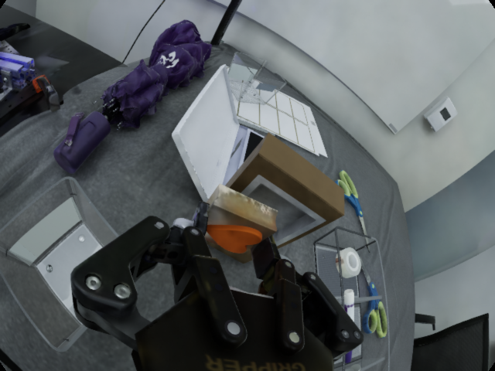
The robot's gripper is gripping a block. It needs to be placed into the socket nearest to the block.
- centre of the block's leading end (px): (234,213)
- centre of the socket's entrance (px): (269,217)
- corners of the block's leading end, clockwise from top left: (219,182), (278,210), (245,236), (196,215)
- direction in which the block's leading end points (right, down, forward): [0.13, -0.72, 0.68]
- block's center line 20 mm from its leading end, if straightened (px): (225,234)
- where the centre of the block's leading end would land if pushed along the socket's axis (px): (238,205)

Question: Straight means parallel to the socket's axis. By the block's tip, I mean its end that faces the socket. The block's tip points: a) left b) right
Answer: a

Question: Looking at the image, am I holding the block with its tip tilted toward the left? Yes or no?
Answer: Yes

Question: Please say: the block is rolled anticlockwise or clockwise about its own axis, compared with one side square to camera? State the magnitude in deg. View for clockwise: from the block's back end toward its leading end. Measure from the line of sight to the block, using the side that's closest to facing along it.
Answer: clockwise, 20.0°
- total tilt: 10.1°
